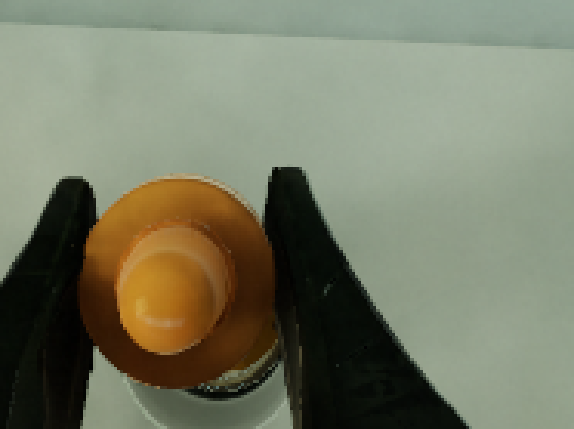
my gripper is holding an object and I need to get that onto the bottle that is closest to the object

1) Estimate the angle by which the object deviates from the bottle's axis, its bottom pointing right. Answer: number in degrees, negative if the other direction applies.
+2

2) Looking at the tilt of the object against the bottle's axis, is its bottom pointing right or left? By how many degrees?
2 degrees right

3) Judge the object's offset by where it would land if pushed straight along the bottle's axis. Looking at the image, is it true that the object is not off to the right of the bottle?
Yes

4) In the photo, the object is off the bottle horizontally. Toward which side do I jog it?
The right side

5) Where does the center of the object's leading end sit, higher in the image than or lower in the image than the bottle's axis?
Higher

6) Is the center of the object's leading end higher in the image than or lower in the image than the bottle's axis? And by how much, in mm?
1.7 mm higher

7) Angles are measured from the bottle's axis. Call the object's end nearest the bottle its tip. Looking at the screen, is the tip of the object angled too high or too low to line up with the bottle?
Too high
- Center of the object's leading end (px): (182, 267)
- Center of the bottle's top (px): (225, 305)
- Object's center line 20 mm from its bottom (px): (177, 282)
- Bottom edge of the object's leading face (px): (179, 368)
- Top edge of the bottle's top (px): (226, 244)
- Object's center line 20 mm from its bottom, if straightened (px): (183, 247)
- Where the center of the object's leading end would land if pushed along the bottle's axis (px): (180, 297)
